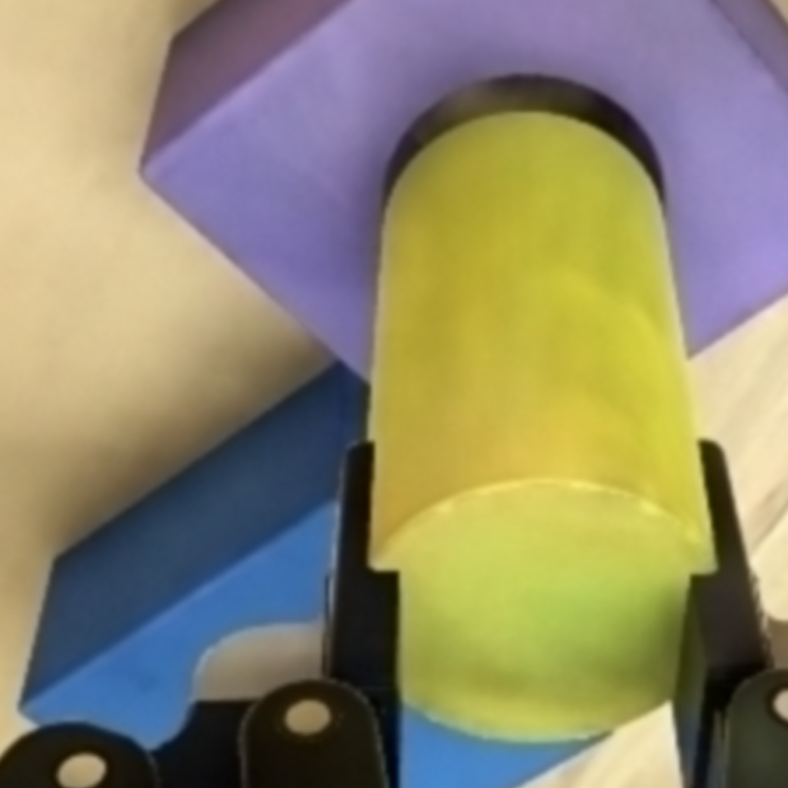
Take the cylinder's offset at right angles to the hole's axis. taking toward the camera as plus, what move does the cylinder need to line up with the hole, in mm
+1.8 mm
